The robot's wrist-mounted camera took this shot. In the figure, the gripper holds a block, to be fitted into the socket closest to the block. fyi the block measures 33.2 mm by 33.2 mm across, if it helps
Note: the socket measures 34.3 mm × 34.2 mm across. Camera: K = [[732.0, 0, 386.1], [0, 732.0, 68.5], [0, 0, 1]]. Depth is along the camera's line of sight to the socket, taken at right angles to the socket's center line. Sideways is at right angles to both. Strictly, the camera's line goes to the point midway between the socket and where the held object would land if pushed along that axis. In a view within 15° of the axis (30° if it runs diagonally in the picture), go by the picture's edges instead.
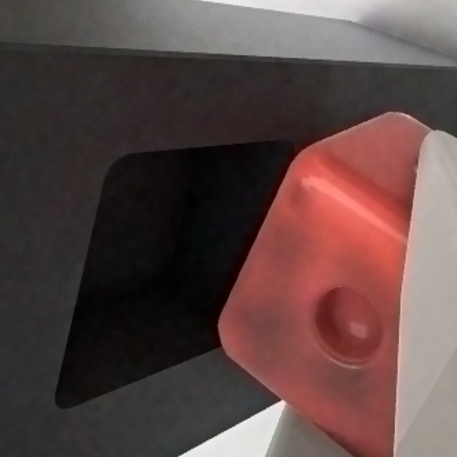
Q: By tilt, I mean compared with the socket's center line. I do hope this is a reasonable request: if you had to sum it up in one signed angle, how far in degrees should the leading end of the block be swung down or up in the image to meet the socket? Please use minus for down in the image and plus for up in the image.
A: -4.9°
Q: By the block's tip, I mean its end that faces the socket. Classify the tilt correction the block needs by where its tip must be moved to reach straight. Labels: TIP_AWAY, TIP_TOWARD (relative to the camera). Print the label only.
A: TIP_AWAY
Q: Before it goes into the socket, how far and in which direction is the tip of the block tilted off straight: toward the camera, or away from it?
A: 16.5° toward the camera
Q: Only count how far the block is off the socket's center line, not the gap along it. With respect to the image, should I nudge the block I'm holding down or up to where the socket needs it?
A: down
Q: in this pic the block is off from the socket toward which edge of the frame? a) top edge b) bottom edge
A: a
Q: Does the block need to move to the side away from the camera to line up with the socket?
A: No
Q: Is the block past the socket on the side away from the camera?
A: Yes
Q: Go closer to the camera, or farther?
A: Closer.
